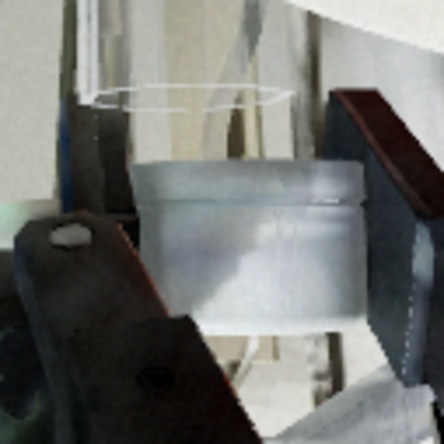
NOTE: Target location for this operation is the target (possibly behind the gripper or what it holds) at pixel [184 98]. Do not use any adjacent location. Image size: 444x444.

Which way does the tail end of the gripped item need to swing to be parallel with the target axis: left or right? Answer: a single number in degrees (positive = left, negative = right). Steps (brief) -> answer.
Leading end at (237, 165)
10 mm back along its center line: (239, 247)
If it were straight, that would be at (240, 247)
The difference has a component of 0.8 px left
At about 8.15 px/mm, that's 0.8 / 8.15 = 0.1 mm
Its tail end leans asin(0.1 / 10) = 1° that way, so its leading end points right
So: -1

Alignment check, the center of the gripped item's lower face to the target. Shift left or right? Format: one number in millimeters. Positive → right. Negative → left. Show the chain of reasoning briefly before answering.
Leading end at (237, 165), target at (184, 98)
Gap along the axis ≈ 7.7 mm
Pushed straight on, it lands at (234, 104)
Its miss has a component of 50.1 px right
Scale that way ≈ 8.11 px/mm
Offset = 50.1 / 8.11 = 6.2 mm
So: -6.2

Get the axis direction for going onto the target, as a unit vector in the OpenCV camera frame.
[-0.02, -0.98, 0.21]

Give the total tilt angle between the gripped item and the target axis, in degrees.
1
